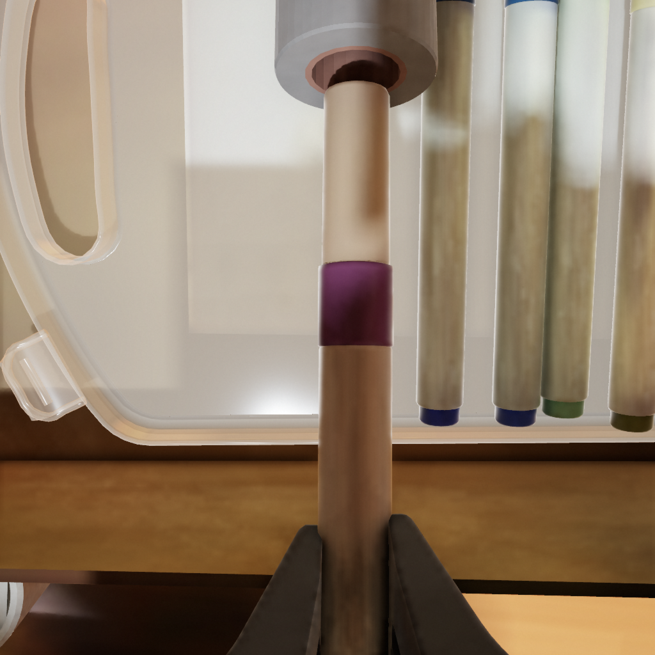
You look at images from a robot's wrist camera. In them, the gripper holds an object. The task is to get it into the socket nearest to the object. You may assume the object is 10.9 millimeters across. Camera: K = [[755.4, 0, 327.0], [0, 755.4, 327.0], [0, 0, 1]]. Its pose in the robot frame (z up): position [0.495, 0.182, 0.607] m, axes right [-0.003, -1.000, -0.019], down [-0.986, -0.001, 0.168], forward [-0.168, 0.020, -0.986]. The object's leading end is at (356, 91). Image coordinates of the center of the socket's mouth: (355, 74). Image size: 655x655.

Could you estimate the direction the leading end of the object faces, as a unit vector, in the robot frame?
[0.97, -0.01, -0.24]

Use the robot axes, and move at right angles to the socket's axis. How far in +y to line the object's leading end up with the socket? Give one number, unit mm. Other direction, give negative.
0.1

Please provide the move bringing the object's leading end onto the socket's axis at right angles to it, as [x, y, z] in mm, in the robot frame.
[-0.3, 0.1, -0.7]

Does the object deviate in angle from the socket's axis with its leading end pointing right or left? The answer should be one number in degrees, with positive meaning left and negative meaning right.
0

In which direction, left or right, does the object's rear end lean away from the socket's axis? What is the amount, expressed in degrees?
0°

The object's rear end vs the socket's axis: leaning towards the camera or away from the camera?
Away

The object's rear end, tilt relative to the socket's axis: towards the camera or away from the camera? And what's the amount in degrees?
7° away

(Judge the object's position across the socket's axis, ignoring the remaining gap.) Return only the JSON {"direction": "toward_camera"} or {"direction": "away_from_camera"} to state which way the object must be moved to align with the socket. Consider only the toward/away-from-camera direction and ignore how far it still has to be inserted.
{"direction": "away_from_camera"}

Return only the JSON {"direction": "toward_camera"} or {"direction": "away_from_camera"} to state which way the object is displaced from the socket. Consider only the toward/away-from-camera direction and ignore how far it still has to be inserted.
{"direction": "toward_camera"}

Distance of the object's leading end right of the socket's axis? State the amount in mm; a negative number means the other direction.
0.1
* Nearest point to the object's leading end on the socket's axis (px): (355, 93)
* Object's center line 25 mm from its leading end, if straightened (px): (357, 253)
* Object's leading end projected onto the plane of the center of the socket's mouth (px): (356, 71)
